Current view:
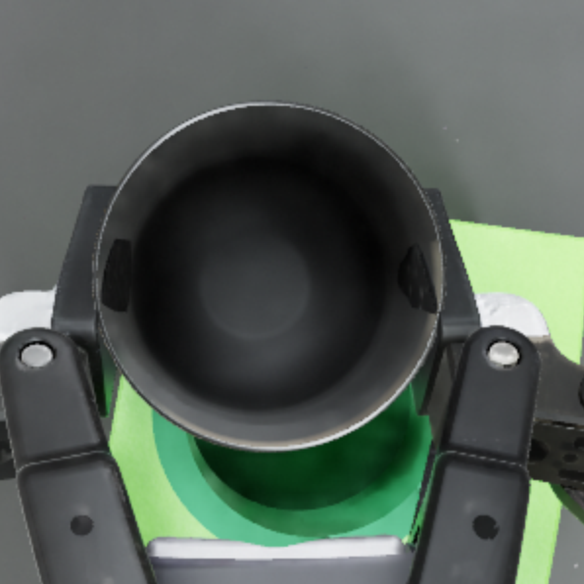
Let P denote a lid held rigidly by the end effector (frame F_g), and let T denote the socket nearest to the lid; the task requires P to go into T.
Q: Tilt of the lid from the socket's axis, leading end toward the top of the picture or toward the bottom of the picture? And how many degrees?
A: up, 3 degrees
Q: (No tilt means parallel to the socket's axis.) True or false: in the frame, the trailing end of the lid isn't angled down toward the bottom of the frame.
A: False
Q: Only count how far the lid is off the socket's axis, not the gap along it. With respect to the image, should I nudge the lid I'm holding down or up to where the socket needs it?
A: down
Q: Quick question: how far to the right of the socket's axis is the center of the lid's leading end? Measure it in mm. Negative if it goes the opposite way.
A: -14
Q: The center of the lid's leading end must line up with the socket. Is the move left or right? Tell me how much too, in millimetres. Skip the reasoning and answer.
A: right, 14 mm
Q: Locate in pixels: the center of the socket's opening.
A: [318, 409]
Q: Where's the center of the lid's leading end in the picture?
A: [254, 285]
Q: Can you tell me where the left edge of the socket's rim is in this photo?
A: [184, 410]
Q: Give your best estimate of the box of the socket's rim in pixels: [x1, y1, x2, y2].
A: [185, 281, 445, 536]
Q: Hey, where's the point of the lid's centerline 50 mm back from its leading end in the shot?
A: [270, 275]
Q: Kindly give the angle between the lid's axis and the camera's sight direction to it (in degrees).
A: 3 degrees
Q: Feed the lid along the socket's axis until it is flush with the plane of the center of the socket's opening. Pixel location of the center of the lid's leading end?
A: [254, 286]
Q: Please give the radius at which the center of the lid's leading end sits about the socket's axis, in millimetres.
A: 30 mm
